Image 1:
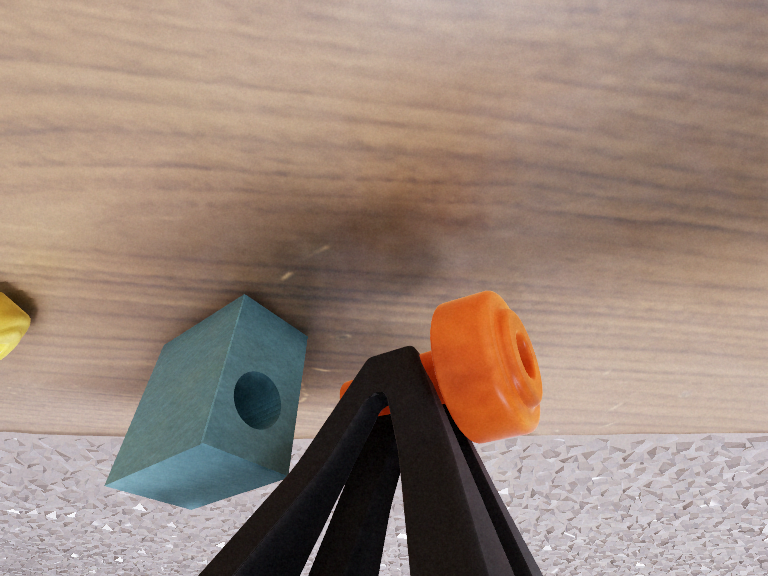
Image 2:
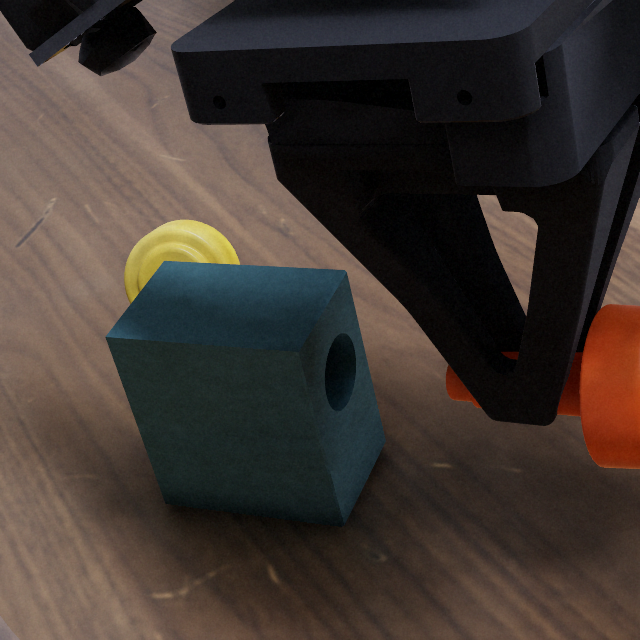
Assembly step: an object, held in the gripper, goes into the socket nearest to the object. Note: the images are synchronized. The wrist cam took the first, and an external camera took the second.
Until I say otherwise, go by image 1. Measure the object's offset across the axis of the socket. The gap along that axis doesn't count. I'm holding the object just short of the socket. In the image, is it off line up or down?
down

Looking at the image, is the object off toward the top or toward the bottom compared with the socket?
It's off toward the bottom of the image.

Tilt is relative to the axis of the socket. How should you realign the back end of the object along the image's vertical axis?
Tilt it up

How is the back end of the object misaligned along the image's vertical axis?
Tilted down

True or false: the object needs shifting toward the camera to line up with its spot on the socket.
True

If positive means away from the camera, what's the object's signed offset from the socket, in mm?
+1.1 mm

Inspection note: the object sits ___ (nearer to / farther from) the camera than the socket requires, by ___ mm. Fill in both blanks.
Farther from, 1.1 mm
